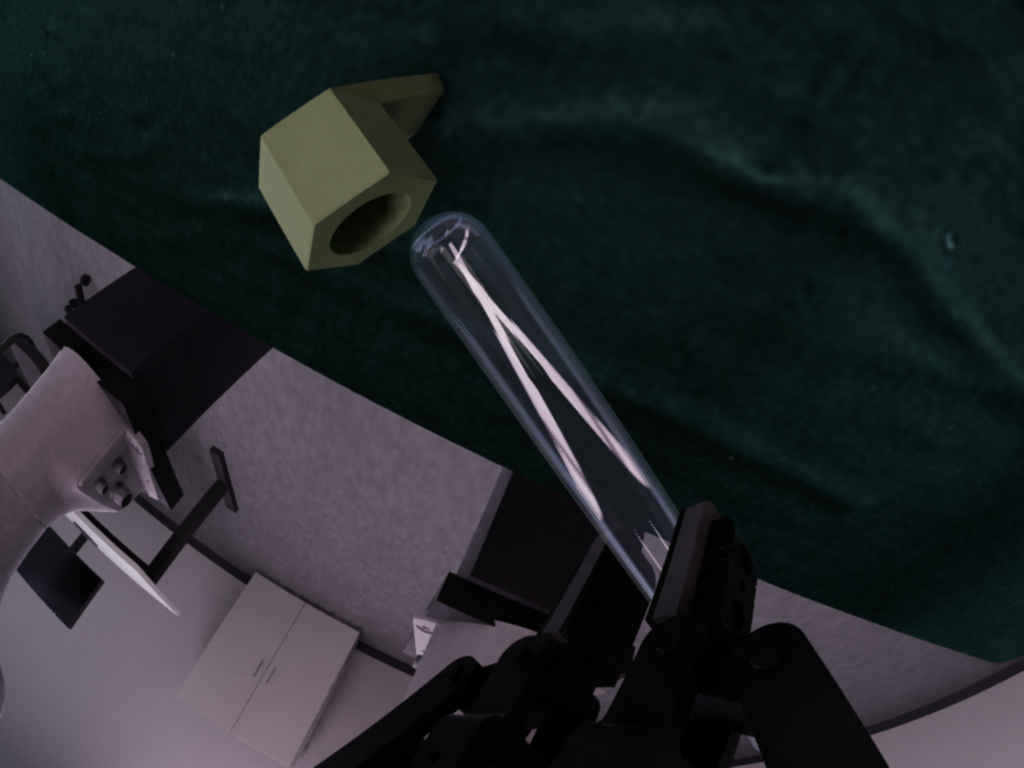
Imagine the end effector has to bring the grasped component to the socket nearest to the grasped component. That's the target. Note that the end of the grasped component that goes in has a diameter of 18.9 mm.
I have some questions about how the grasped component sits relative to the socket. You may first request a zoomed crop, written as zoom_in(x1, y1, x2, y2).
zoom_in(220, 80, 630, 490)
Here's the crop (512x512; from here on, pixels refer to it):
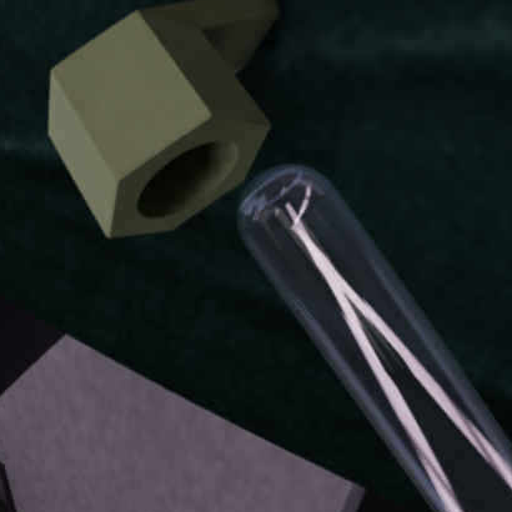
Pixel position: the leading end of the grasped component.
(260,175)
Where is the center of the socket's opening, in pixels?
(188,180)
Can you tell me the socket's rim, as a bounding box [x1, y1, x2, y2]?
[137, 140, 238, 218]
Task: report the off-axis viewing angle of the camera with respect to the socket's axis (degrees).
65
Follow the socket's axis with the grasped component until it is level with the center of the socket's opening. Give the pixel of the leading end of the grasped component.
(230,133)
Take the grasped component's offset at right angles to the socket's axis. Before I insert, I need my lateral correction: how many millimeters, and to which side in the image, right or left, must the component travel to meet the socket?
11.7 mm, left
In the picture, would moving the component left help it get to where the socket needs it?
Yes
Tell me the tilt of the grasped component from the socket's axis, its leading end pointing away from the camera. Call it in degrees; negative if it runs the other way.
-5
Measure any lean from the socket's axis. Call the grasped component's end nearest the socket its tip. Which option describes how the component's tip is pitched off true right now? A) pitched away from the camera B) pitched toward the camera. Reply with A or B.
B
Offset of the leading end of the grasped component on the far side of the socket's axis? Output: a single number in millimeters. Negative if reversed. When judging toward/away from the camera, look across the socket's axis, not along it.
-7.0
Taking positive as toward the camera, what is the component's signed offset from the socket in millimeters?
+7.0 mm
